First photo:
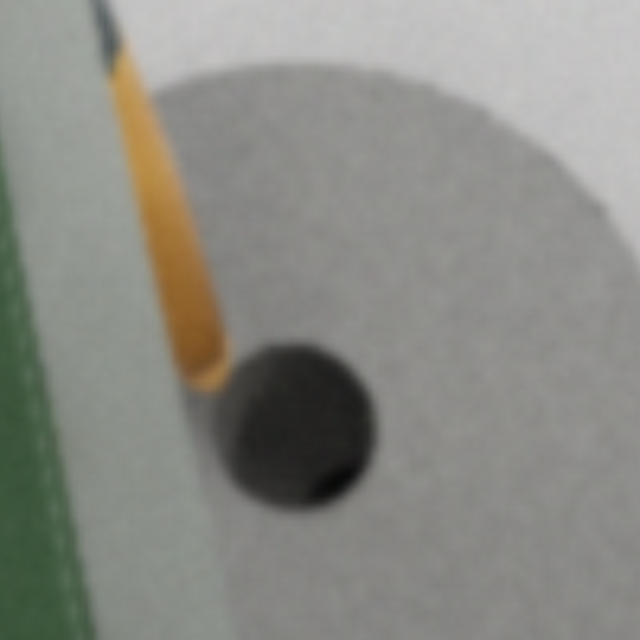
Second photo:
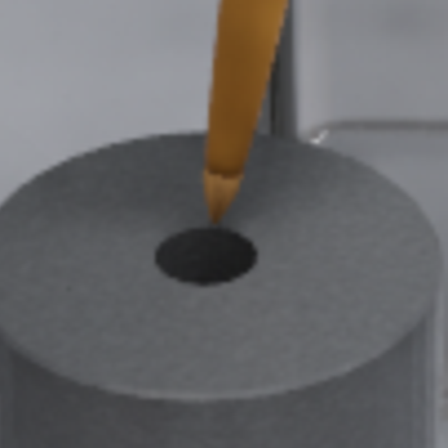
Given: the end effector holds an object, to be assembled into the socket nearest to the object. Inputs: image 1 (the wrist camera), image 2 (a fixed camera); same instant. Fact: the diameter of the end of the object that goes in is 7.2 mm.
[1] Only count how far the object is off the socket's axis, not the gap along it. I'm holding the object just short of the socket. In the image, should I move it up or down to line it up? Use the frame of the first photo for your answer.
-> down
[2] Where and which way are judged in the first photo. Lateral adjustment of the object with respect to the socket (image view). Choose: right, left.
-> Right
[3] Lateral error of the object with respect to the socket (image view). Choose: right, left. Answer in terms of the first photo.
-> Left
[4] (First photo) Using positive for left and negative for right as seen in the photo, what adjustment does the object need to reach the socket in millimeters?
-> -4.4 mm
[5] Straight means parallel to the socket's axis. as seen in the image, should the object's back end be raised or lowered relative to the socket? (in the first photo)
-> it should be lowered.
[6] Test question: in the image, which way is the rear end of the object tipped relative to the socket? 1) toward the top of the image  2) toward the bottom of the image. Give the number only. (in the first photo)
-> 1
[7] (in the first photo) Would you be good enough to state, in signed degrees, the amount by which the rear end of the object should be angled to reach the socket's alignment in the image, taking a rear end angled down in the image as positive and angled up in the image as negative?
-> +11°
